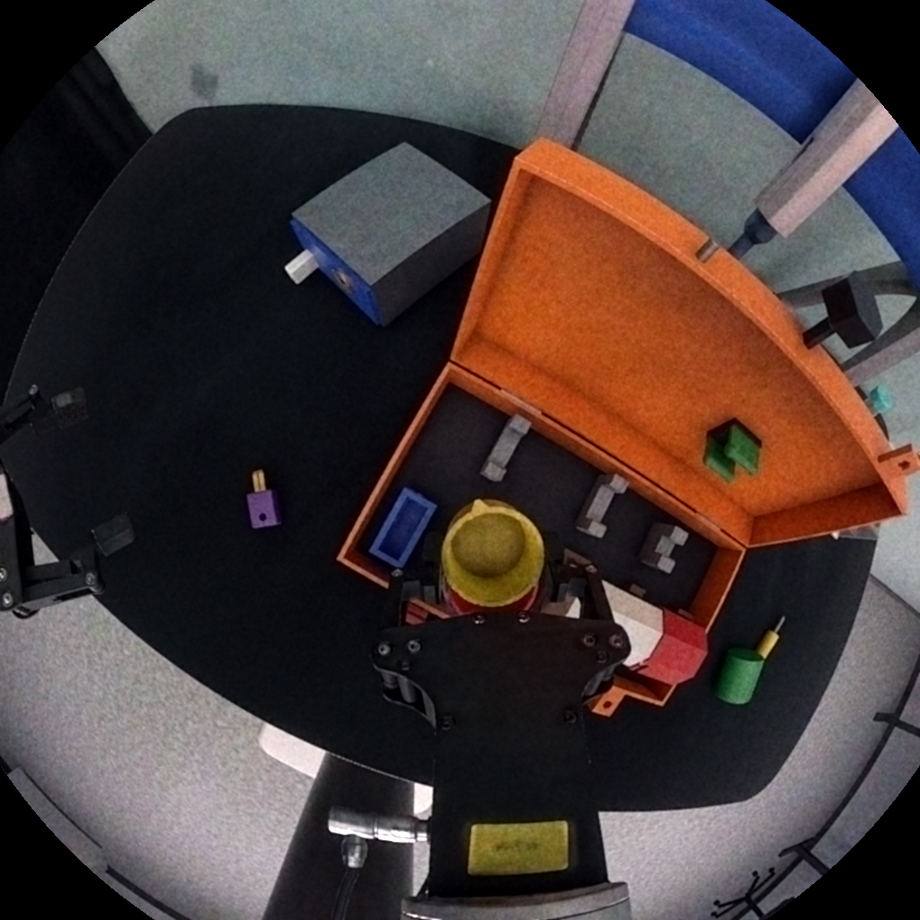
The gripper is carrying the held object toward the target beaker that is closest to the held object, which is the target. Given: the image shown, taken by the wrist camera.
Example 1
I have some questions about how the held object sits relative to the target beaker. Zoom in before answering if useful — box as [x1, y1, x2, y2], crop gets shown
[360, 400, 620, 660]
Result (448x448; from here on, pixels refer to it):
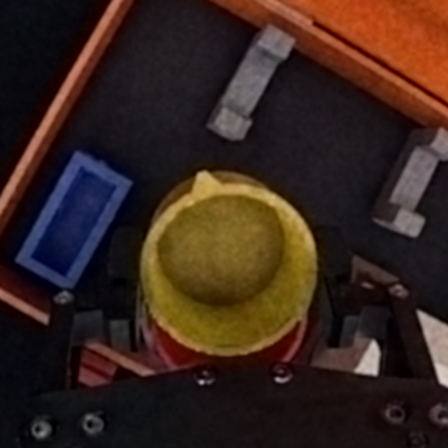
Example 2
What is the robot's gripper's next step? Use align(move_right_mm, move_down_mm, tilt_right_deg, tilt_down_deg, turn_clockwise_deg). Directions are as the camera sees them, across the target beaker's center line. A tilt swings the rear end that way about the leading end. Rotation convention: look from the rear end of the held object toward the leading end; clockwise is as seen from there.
align(4.7, 28.3, 4, -2, 0)
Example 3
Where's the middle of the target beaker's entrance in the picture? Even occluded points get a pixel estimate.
x=230, y=317
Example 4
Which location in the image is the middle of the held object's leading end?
x=220, y=243
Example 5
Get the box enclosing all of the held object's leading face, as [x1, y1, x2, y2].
[148, 171, 292, 312]
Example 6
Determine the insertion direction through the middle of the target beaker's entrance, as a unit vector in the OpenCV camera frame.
[-0.06, 0.06, 1.00]
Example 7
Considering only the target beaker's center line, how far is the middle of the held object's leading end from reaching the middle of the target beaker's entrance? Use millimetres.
8.9 mm
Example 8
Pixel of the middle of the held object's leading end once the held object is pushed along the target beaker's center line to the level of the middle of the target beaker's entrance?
x=217, y=239
